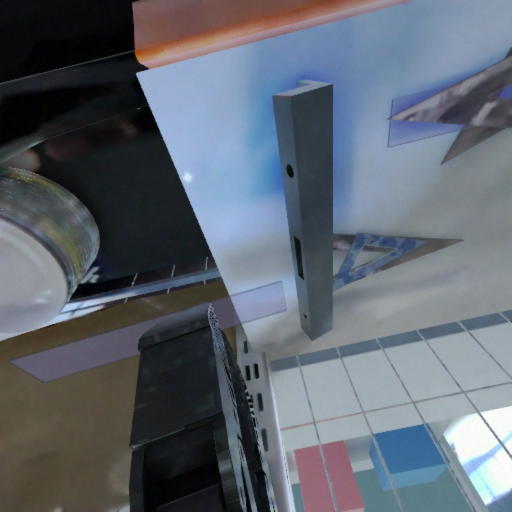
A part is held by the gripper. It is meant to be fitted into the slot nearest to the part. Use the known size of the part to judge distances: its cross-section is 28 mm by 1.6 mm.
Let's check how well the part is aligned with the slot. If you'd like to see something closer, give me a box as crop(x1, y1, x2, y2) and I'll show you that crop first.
crop(200, 220, 350, 370)
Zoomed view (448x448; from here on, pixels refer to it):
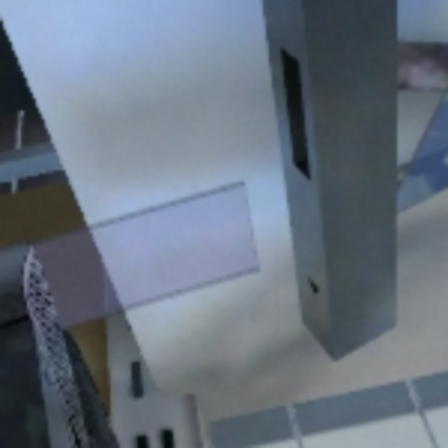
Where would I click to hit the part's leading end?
(251, 228)
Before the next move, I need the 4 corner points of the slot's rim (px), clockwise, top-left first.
(280, 46), (299, 61), (310, 180), (293, 164)
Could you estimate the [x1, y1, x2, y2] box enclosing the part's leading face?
[242, 179, 259, 271]
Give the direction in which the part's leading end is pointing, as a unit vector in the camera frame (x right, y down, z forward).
[0.96, -0.27, 0.05]
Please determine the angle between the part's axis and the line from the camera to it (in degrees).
84
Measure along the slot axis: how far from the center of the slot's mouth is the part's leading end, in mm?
19.5 mm
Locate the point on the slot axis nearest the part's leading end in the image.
(217, 154)
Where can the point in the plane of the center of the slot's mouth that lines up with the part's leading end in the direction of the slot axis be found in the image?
(329, 188)
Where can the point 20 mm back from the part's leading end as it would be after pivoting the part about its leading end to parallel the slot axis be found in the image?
(167, 271)
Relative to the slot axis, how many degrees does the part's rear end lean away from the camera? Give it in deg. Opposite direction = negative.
10
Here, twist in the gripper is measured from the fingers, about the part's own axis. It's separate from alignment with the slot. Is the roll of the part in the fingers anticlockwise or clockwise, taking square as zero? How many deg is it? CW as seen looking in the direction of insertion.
2° clockwise
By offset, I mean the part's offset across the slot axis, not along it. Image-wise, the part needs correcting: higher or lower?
Higher
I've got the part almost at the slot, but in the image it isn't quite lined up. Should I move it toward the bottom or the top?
top
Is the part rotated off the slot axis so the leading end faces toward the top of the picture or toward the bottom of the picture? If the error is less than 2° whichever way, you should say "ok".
Down
